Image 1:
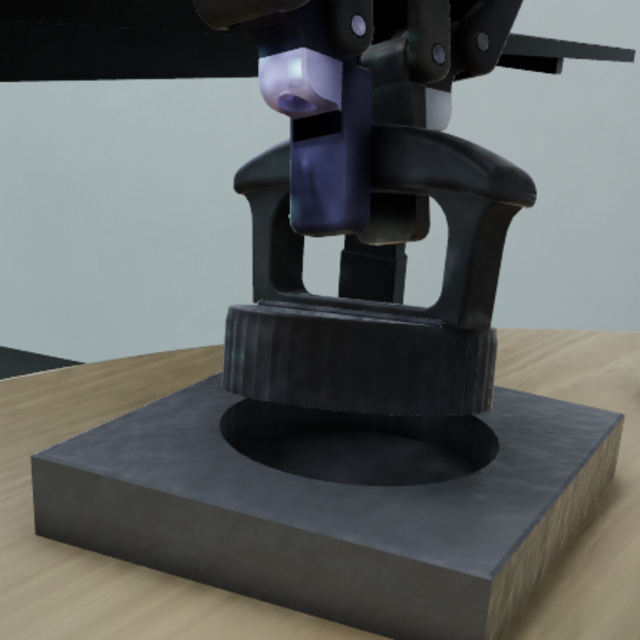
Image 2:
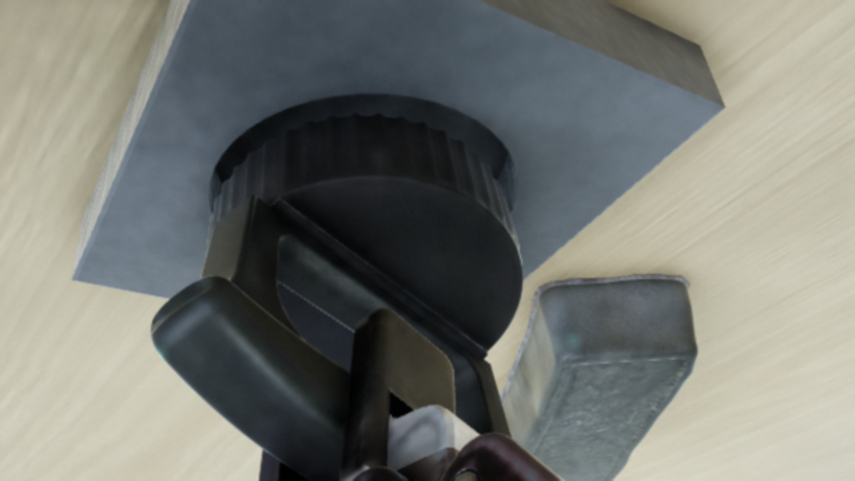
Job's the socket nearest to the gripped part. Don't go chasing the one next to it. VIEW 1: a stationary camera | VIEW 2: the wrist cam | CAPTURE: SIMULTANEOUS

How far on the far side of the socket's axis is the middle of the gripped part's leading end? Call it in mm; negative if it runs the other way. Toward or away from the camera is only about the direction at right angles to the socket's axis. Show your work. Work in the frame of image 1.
Image 1: leading end at [358, 398], socket at [361, 430]
Image 2: leading end at [361, 237], socket at [366, 203]
Let g be the gap along the axis, d the offset away from image 1's camera, and s the offset to the right in image 1
s ≈ -1.4 mm
In image 1 it looks 8.2 mm out along the axis: 0.94 g + 0.35 d = 8.2
In image 2 it looks 7.8 mm out along the axis: 0.79 g - 0.61 d + 0.05 s = 7.8
Solving: g = 9.1 mm, d = -1.1 mm
Answer: -1.1
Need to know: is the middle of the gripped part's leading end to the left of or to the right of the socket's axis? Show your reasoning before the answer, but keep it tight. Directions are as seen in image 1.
Leading end at [358, 398], socket at [361, 430]
Gap along the axis ≈ 9.1 mm
Pushed straight in, it lands at [356, 431]
Its miss has a component of 5.4 px to the left
Scale that way ≈ 3.85 px/mm
Offset = 5.4 / 3.85 = 1.4 mm
Answer: Left
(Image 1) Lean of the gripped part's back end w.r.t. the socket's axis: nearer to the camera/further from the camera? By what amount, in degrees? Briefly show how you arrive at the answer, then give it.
If it were straight, the gripped part would be seen about 71° from end-on
It's seen about 84° from end-on
Its back end leans 84 - 71 = 13° further from the camera, so its leading end points nearer to the camera
Answer: 13° further
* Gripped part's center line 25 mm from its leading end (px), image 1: [364, 299]
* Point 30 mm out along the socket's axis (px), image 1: [370, 318]
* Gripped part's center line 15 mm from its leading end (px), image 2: [365, 282]
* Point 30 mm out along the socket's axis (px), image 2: [373, 312]
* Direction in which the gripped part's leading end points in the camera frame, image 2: [-0.10, -0.66, 0.74]
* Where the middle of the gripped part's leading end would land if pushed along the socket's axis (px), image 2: [360, 206]
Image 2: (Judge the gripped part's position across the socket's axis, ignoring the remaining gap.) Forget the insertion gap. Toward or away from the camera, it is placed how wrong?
Too far away from the camera
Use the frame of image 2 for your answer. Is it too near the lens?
No
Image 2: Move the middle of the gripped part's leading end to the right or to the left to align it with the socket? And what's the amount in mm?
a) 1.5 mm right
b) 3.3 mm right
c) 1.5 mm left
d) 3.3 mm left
a
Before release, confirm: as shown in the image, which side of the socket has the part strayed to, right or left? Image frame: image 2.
Left
